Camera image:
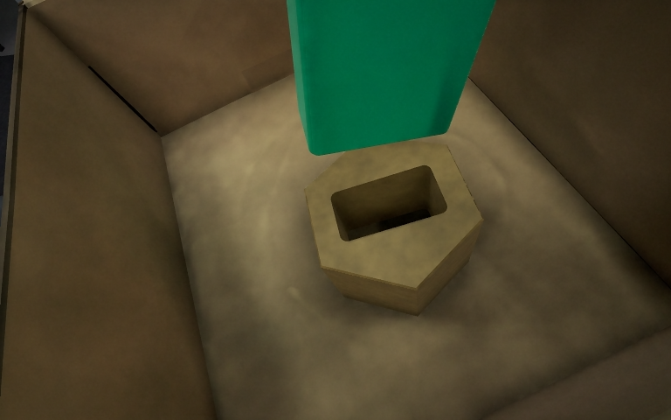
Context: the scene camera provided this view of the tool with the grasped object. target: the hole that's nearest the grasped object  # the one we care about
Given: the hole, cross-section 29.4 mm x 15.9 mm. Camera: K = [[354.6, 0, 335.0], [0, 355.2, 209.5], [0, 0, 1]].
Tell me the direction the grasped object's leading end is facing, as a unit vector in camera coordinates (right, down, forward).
[0.00, 0.54, 0.84]
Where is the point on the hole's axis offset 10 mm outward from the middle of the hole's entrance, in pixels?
(383, 183)
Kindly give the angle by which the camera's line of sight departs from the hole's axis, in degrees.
28 deg
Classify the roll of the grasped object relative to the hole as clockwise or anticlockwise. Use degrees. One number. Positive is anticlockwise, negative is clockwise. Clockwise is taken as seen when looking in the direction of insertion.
1
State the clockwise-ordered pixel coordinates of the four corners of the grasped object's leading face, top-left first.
(297, 105), (424, 85), (451, 133), (310, 158)
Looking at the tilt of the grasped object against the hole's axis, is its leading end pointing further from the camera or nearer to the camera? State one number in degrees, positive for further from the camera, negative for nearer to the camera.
-4
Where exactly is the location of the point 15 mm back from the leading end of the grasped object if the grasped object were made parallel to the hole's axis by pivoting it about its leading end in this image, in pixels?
(361, 59)
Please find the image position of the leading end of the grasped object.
(371, 119)
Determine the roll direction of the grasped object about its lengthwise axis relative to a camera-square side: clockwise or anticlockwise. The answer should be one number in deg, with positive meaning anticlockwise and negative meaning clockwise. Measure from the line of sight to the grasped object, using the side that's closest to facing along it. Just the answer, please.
21
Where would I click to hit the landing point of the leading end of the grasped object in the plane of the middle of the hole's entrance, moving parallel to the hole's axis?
(384, 190)
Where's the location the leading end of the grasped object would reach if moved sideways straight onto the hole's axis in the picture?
(374, 133)
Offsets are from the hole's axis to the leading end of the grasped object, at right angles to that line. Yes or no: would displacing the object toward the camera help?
Yes
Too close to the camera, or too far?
Too far.
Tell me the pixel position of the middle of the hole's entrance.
(386, 202)
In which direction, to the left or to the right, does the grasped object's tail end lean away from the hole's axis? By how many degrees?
right, 13 deg
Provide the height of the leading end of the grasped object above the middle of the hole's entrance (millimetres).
29.4 mm
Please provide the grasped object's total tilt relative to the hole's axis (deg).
13 deg
